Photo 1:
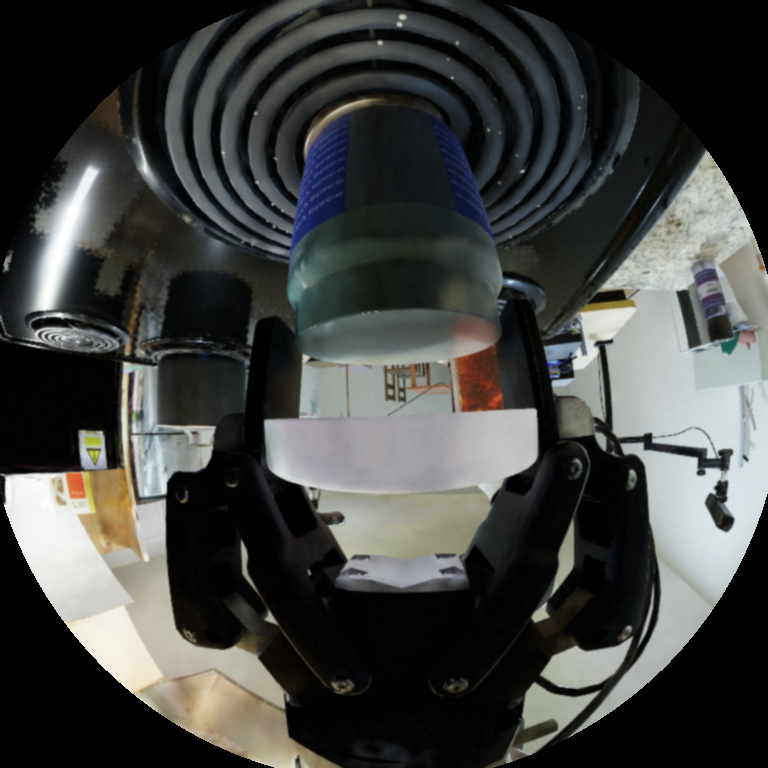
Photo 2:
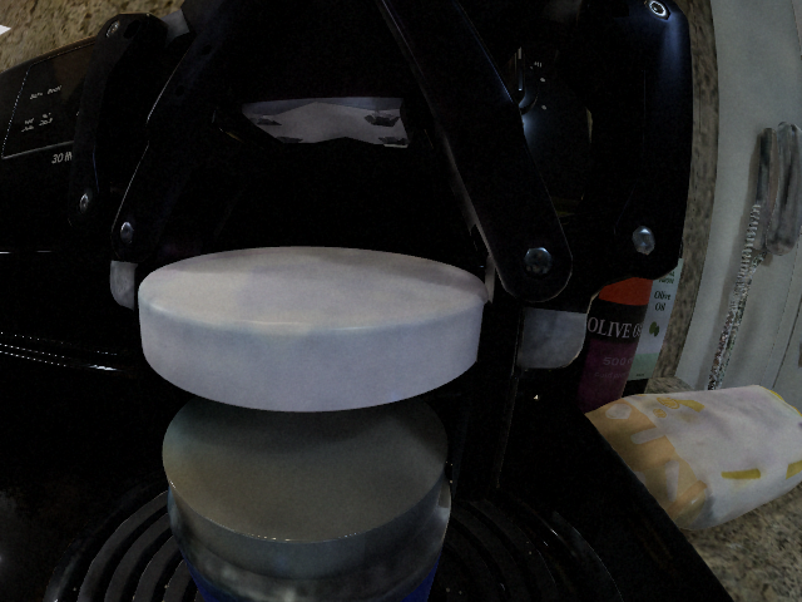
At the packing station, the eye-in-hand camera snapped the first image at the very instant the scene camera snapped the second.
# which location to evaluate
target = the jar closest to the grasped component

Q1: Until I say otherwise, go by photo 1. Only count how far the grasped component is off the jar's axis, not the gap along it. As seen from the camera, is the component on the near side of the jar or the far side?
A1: near
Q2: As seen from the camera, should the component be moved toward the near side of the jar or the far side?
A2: far
